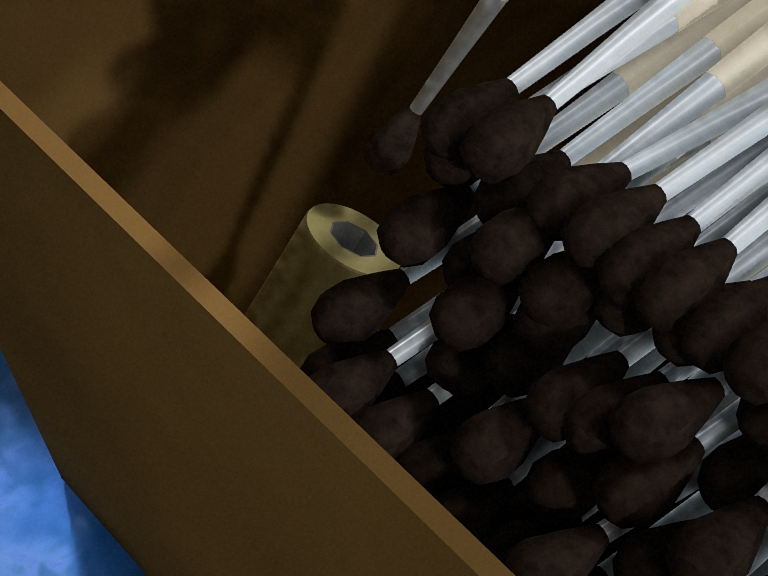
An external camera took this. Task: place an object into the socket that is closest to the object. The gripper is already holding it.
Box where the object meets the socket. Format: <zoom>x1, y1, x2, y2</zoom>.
<zoom>220, 0, 530, 310</zoom>
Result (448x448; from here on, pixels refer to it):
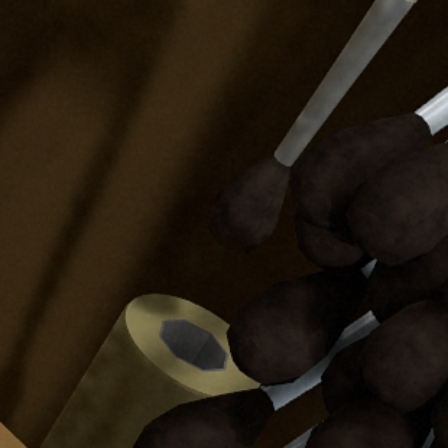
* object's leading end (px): [224, 242]
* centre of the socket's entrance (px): [194, 345]
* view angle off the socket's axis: 60 degrees
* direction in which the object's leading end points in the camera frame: [-0.53, 0.71, 0.46]
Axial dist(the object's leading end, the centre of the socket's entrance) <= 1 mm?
no
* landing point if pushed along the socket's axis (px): [176, 318]
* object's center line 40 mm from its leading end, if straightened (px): [332, 69]
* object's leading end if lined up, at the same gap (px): [242, 268]
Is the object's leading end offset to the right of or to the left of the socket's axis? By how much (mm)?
left, 5.3 mm
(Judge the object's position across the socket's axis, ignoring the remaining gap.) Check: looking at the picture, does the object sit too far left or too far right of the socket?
Too far left
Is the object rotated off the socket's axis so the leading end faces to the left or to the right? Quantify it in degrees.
left, 3 degrees
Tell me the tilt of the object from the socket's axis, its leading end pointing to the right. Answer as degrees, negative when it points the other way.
-3
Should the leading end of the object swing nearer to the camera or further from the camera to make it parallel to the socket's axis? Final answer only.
further
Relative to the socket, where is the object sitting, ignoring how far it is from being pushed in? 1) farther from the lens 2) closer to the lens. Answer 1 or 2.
1
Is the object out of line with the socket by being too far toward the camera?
No
